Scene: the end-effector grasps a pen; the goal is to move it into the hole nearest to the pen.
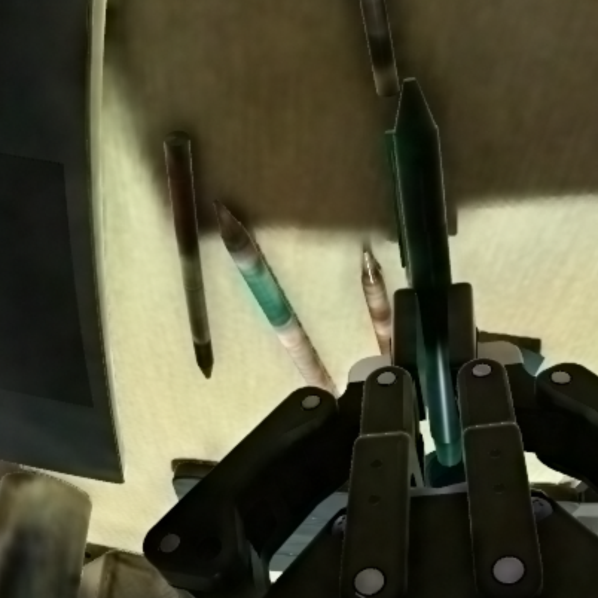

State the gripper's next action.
Tilt the pen's tail end 17 degrees toward the viewer, pivoting on its leading end. Move the pen 6 mm toward the viewer. Then push it straight in.
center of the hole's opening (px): [451, 475]
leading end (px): [449, 457]
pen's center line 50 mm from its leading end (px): [439, 352]
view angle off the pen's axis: 42 degrees
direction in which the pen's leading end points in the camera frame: [0.10, 0.81, 0.58]
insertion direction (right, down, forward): [0.09, 0.60, 0.80]
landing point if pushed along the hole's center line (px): [450, 460]
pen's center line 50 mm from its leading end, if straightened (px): [442, 388]
